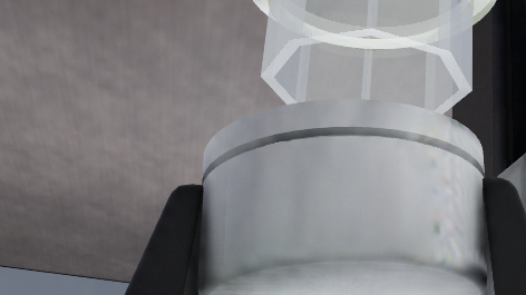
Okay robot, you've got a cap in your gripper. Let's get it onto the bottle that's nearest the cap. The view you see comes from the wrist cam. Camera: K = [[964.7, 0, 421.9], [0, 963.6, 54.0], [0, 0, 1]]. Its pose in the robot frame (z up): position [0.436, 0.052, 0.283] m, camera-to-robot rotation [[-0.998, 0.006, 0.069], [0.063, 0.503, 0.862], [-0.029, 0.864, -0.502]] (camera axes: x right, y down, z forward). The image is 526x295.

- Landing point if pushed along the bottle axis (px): (351, 82)
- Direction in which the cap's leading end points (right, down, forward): [-0.04, -0.87, 0.49]
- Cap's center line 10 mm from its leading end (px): (345, 248)

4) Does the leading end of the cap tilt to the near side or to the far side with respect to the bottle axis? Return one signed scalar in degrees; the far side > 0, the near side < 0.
-0.1

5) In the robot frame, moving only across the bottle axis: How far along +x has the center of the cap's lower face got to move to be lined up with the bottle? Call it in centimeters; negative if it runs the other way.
-0.17

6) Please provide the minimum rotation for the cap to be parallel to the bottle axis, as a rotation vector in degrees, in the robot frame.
[1, 4, 0]
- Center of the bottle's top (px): (366, 83)
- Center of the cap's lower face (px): (344, 161)

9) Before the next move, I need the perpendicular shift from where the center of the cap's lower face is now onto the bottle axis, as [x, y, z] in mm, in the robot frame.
[-1.7, 0.3, 0.0]
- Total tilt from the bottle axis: 4.3°
